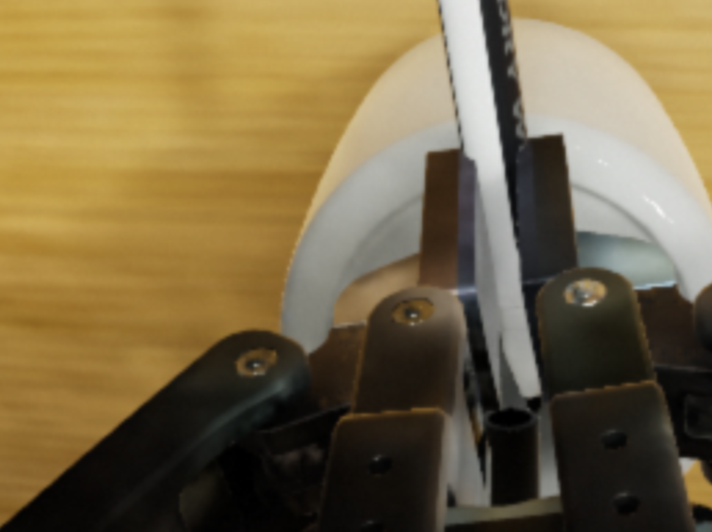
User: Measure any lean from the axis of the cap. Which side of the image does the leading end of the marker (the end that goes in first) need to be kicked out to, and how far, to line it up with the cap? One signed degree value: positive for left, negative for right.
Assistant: 7°

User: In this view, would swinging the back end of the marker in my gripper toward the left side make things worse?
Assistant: Yes

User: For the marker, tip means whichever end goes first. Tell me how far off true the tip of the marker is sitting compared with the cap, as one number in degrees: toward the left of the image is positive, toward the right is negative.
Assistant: -7°

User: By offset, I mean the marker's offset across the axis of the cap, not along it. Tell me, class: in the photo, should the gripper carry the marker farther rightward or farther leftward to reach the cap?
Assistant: It should carry it farther leftward.

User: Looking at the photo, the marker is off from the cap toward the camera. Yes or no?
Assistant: Yes

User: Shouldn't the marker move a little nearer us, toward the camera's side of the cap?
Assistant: No

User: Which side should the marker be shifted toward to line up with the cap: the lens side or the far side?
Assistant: the far side

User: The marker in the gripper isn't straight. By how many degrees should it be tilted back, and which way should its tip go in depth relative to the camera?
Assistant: 5°, tip toward the camera

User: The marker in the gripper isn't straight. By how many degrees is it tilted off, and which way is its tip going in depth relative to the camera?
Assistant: 5°, tip away from the camera
